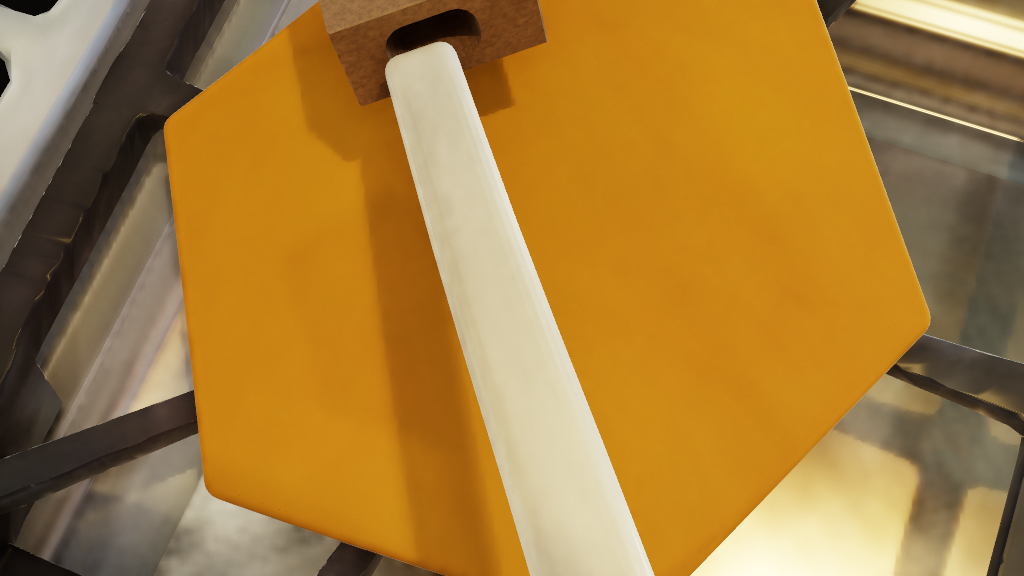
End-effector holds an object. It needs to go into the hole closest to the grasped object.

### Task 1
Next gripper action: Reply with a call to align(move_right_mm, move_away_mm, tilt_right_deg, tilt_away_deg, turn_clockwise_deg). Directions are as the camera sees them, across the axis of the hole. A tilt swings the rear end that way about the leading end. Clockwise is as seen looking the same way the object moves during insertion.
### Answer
align(4.0, 2.2, 0, 10, 0)
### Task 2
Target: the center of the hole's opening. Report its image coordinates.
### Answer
(434, 41)
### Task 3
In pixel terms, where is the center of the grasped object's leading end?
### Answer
(419, 58)
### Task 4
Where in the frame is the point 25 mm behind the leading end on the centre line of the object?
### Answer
(442, 131)
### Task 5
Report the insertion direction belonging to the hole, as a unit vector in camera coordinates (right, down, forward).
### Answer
[-0.27, -0.79, 0.55]
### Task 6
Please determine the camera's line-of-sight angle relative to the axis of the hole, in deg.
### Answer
44
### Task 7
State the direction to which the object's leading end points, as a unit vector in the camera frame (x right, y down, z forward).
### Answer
[-0.23, -0.68, 0.69]
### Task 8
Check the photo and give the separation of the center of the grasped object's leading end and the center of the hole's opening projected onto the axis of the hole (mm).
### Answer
5.5
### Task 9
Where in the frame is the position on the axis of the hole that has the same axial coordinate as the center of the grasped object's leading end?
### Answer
(440, 59)
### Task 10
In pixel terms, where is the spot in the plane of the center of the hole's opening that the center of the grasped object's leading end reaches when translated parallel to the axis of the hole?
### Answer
(413, 40)
